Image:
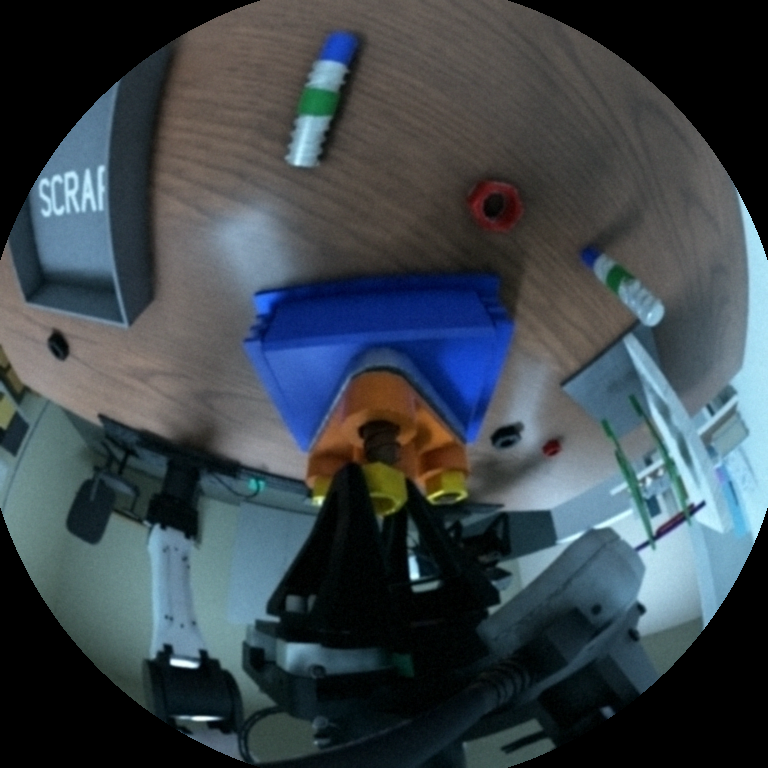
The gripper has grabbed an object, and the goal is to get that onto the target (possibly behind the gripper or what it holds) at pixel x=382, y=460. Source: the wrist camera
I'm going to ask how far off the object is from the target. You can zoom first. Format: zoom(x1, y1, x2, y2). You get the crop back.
zoom(320, 410, 420, 510)
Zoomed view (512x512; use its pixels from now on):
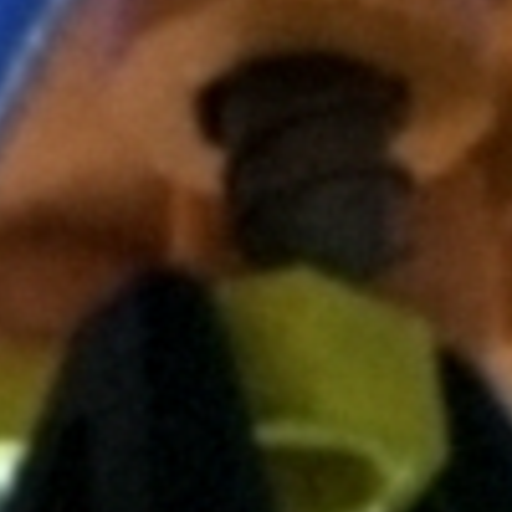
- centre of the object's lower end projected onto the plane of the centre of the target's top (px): (265, 285)
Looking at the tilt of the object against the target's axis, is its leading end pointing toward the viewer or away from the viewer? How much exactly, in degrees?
away, 6°
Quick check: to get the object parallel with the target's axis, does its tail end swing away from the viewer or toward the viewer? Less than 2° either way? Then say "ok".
away
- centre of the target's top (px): (319, 258)
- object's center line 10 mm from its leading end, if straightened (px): (266, 442)
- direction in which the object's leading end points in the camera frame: [-0.08, -0.66, 0.74]
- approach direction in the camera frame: [-0.03, -0.74, 0.67]
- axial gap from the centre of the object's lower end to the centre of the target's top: 7.6 mm
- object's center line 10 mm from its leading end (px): (271, 438)
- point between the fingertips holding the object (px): (284, 341)
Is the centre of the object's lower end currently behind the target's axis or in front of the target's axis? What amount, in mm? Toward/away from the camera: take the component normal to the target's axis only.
behind, 6.1 mm
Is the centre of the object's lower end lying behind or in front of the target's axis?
behind
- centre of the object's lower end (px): (265, 351)
